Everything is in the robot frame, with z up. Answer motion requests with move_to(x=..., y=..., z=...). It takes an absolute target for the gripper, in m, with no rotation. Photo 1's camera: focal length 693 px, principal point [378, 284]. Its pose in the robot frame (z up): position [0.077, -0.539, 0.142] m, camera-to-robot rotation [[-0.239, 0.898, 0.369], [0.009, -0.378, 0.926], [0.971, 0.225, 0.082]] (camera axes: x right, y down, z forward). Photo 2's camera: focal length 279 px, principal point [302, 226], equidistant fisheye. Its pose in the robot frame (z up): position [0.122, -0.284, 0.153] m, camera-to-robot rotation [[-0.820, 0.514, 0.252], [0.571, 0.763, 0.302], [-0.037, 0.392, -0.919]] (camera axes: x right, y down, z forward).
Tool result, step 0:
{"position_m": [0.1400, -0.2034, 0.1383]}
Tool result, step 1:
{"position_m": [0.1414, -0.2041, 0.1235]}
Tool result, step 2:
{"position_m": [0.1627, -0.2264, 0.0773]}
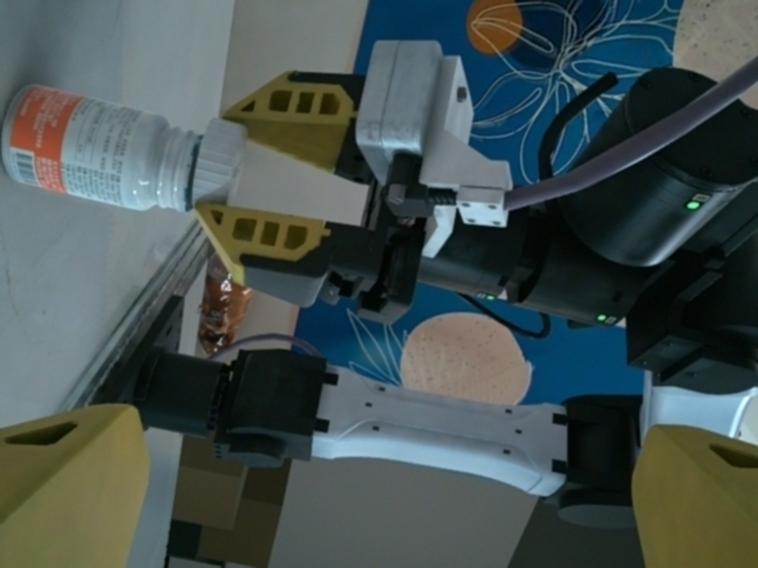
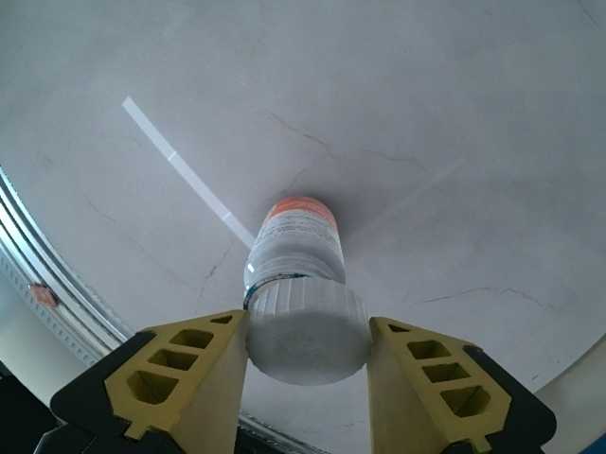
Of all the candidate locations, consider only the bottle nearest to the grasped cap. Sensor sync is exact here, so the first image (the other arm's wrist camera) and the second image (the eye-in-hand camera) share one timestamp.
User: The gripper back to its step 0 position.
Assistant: move_to(x=0.1400, y=-0.2034, z=0.1383)
